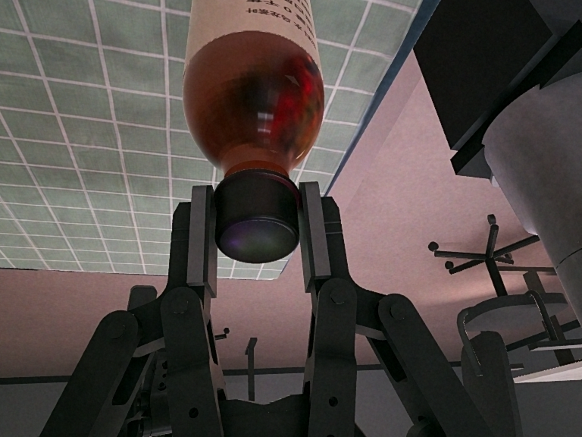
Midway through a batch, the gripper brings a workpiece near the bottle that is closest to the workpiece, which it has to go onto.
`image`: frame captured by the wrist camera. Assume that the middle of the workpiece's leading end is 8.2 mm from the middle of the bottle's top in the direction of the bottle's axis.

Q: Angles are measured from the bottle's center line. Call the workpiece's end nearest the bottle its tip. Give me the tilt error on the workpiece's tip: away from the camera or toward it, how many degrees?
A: Away from the camera, 7°

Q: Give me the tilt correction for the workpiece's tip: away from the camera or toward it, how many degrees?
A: Toward the camera, 7°

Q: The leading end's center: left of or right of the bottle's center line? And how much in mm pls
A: 0.0 mm
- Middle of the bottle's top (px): [256, 181]
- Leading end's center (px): [257, 199]
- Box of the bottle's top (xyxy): [223, 160, 289, 200]
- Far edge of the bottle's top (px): [257, 200]
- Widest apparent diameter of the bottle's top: 66 px
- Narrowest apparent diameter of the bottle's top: 40 px
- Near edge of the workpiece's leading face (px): [256, 167]
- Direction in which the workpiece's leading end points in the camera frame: [-0.06, -0.78, 0.62]
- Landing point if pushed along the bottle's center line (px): [256, 182]
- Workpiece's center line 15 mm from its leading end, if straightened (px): [258, 232]
